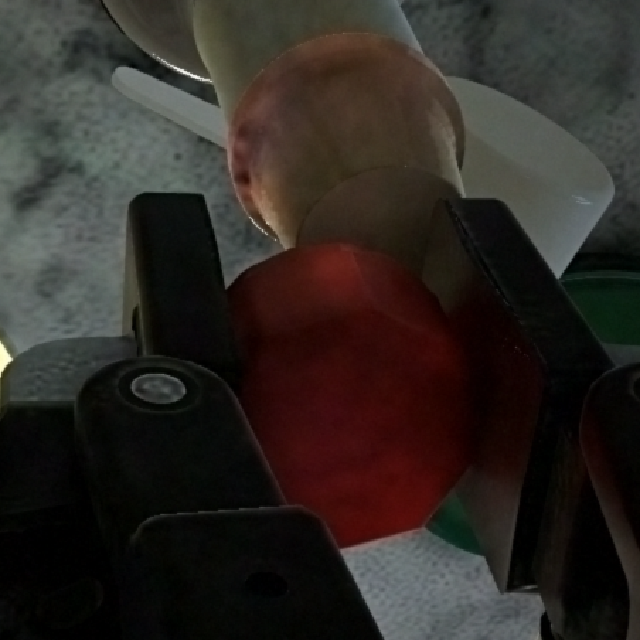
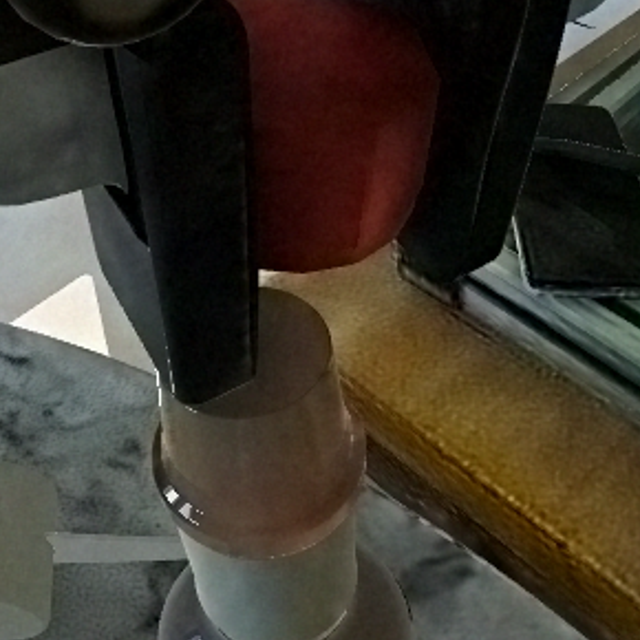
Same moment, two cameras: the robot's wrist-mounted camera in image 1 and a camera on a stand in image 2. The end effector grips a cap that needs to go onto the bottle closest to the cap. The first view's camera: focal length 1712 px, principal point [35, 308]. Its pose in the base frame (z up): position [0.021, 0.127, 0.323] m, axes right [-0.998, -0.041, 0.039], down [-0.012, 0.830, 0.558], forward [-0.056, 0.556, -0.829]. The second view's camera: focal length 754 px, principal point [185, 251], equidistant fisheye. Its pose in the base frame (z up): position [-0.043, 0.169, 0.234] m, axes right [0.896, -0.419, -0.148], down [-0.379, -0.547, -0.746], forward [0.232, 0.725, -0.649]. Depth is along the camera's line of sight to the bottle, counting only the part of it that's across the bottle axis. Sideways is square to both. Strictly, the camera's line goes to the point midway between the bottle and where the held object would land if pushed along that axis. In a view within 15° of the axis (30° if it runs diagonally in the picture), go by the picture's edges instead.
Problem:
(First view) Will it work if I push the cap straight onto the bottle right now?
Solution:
No. Tilt the cap's rear end 7 degrees away from the viewer, pivoting on its leading end. Move the cap 9.6 mm to the right. Then push it straight on.
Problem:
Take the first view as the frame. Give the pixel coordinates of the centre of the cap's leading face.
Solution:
[319, 359]
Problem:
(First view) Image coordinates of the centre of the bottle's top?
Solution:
[383, 243]
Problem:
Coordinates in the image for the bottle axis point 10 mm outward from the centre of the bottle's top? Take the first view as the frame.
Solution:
[405, 297]
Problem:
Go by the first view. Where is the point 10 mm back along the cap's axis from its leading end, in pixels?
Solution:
[336, 412]
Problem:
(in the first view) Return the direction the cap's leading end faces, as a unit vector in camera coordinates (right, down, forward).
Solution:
[-0.01, -0.46, 0.89]
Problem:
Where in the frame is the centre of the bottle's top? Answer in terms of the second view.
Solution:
[242, 346]
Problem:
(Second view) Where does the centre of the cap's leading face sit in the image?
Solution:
[288, 177]
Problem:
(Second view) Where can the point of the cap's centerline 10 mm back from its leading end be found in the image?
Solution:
[291, 90]
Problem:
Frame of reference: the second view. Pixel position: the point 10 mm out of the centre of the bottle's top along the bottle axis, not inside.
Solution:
[232, 275]
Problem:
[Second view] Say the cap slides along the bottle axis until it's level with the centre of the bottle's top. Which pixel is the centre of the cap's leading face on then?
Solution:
[296, 290]
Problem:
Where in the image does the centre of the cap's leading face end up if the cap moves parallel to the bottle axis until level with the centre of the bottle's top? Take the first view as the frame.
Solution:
[293, 274]
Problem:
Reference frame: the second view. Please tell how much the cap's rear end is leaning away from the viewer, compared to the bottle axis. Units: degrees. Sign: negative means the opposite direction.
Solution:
-5
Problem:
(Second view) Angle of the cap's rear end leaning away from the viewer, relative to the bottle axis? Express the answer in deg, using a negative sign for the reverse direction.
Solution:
-5
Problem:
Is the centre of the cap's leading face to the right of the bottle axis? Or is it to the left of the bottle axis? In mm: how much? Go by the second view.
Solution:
right, 6.3 mm
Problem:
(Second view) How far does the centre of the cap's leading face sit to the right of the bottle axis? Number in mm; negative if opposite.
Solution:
+6.3
